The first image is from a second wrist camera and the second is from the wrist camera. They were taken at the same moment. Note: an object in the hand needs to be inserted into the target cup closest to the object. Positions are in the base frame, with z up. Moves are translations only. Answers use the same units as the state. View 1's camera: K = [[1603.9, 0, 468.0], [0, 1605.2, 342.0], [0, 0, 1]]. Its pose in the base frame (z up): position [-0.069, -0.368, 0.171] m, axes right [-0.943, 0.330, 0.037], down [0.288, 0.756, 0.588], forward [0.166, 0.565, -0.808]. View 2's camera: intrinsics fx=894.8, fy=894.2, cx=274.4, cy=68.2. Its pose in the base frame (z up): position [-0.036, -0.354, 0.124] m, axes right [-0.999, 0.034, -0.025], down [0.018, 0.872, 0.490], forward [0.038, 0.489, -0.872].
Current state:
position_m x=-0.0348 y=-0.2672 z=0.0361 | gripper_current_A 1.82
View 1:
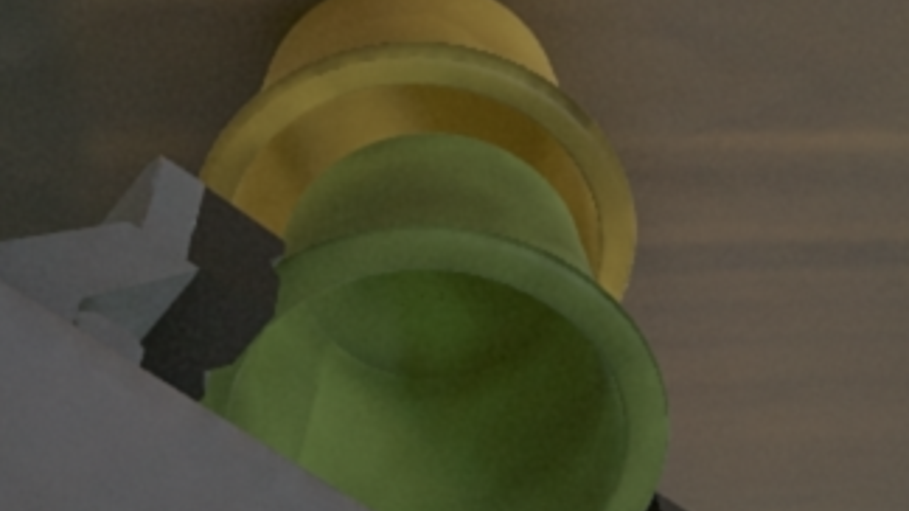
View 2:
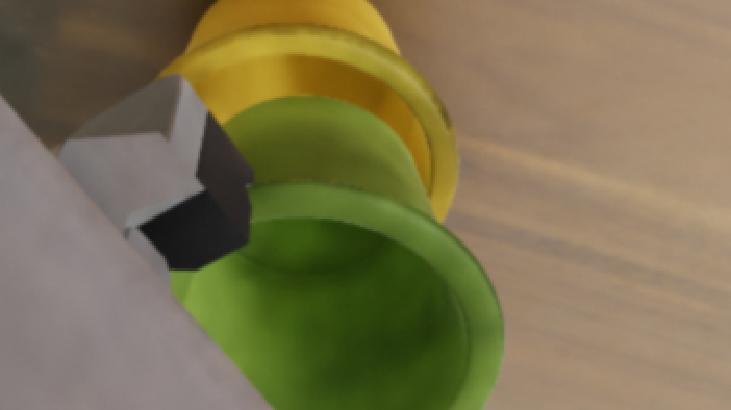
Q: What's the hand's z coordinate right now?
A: 0.0361

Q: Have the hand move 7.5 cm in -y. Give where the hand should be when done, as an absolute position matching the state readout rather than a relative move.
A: x=-0.0348 y=-0.3422 z=0.0361

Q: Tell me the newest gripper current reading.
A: 1.82 A
